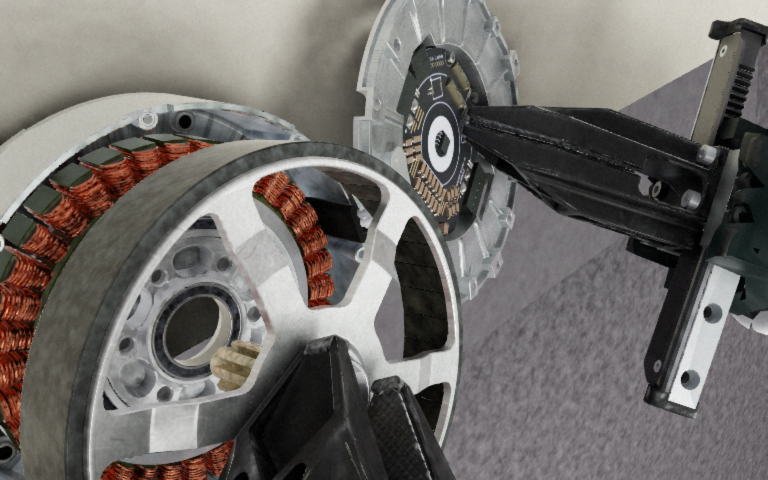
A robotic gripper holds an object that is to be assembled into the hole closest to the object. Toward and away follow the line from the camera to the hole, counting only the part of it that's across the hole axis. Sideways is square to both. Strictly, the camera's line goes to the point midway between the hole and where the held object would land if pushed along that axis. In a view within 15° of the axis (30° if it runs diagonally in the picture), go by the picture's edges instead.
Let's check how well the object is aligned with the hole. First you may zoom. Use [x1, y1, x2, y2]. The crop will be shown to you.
[60, 230, 310, 480]
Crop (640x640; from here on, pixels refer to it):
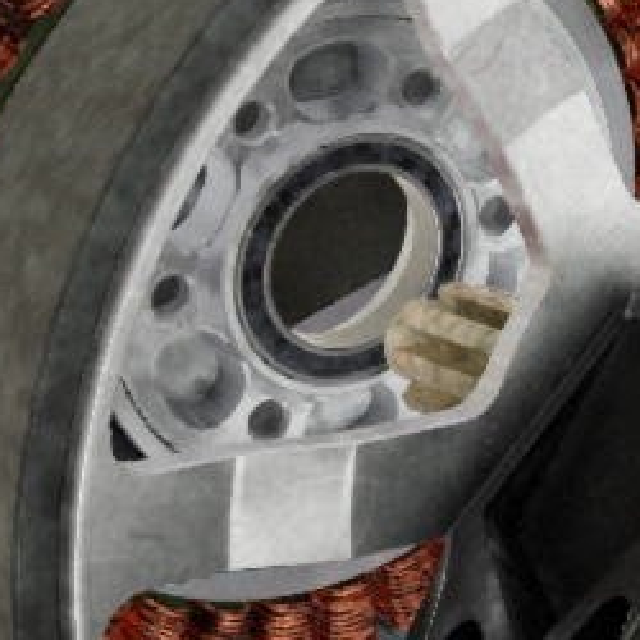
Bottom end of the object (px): x=417, y=338
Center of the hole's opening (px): x=356, y=260
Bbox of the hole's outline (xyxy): [271, 171, 437, 348]
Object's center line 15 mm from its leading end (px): x=543, y=383
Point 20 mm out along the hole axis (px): x=492, y=340
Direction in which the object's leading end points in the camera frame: [-0.73, -0.10, 0.67]
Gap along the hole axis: 14.1 mm
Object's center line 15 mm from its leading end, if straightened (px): x=529, y=408
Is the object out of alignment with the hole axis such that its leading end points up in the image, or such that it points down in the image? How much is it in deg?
Down, 8°
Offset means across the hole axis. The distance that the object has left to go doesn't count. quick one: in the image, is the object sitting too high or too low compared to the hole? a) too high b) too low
b
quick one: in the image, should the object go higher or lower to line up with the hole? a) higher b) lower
a
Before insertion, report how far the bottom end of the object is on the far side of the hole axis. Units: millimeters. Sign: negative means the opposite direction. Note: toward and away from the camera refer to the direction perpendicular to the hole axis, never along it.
-1.4
